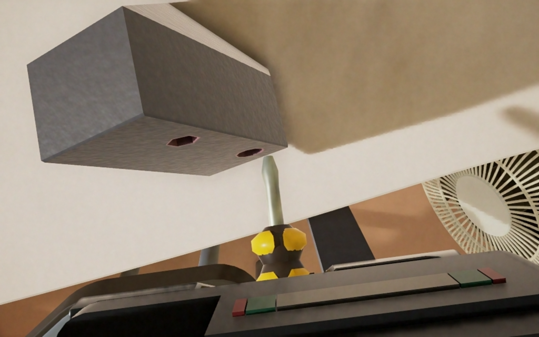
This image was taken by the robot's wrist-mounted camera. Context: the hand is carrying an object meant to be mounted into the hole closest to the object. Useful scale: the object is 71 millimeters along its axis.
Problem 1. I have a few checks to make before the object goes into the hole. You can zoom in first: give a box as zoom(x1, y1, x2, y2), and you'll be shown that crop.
zoom(190, 120, 330, 260)
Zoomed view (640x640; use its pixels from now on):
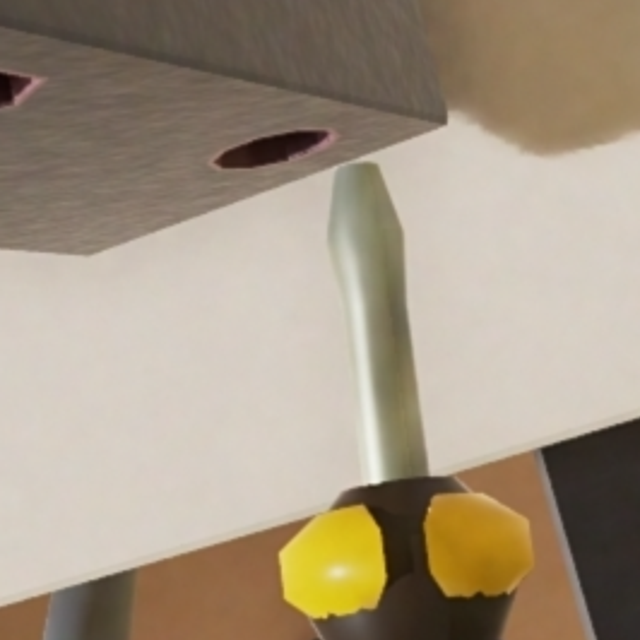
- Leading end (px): [356, 168]
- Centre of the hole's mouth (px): [274, 149]
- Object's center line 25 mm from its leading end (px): [404, 528]
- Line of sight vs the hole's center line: 77°
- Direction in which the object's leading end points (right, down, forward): [-0.13, -0.97, 0.22]
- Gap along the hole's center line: 3.8 mm
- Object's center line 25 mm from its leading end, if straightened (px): [442, 521]
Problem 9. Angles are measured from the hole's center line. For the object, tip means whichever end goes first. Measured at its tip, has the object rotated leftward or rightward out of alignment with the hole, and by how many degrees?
Rightward, 6°
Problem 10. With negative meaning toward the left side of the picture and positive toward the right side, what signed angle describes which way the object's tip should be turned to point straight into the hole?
-6°
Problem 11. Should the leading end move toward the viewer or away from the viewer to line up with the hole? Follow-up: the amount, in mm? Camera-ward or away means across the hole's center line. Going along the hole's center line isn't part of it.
Away, 5.0 mm
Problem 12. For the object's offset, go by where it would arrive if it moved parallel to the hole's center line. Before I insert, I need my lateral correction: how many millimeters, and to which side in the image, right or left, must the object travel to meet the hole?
5.3 mm, left
